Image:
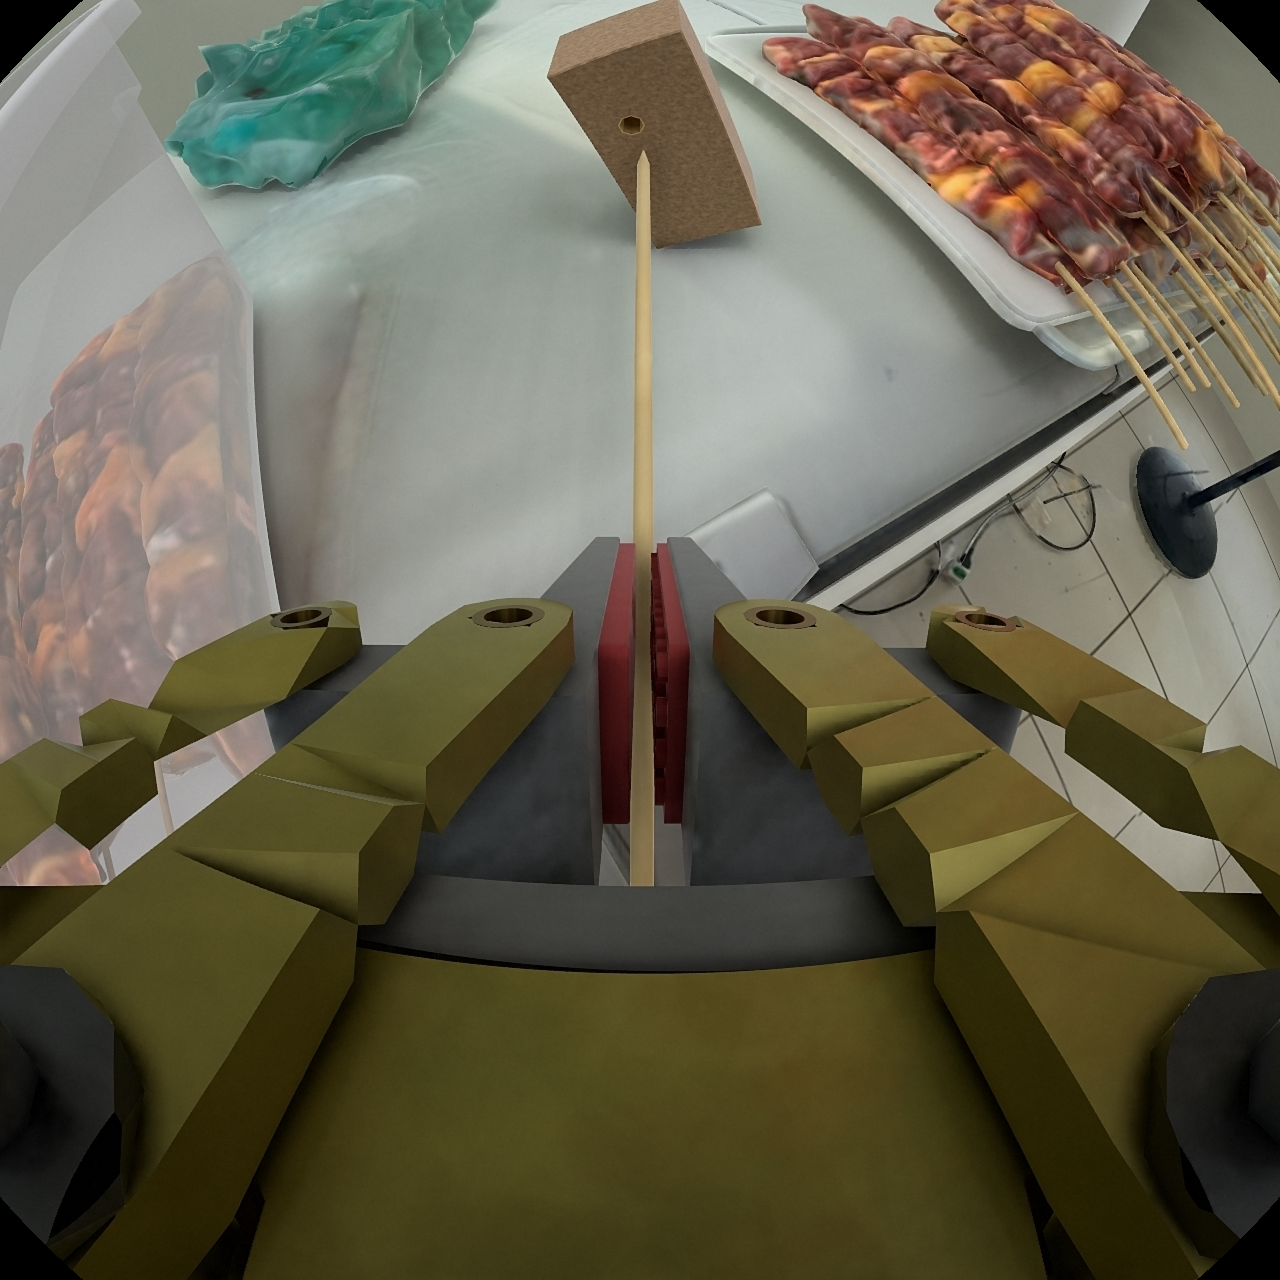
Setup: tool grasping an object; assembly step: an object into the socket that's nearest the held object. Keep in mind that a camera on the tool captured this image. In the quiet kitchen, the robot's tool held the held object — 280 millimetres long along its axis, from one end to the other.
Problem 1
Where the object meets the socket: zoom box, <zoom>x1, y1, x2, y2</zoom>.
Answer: <zoom>600, 90, 710, 200</zoom>
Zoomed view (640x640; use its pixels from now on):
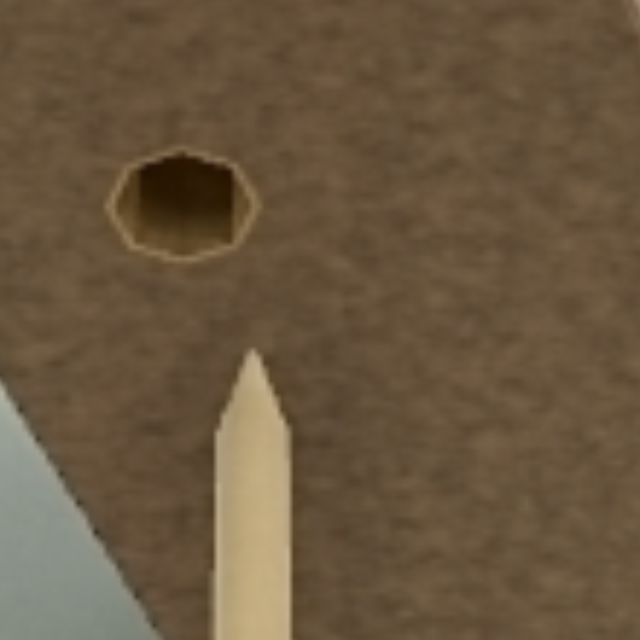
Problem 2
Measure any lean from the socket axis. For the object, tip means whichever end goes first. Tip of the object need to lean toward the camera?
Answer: Yes
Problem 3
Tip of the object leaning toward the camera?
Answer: No
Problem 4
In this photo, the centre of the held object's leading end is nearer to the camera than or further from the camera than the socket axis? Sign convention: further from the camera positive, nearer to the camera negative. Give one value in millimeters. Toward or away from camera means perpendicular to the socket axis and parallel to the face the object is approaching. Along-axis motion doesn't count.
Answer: 8.8
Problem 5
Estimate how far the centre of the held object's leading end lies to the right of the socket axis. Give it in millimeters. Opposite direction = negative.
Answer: 4.7
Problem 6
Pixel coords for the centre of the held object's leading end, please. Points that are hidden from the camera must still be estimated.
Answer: [252, 353]
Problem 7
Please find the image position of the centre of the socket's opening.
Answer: [182, 205]
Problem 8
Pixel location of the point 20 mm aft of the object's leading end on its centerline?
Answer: [252, 489]
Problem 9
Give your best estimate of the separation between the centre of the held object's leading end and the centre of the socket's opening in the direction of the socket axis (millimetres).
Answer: 5.7
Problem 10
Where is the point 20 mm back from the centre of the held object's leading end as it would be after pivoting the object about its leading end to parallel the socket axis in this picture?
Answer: [249, 513]
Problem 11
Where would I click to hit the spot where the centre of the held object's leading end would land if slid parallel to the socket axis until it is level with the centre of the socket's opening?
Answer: [253, 311]
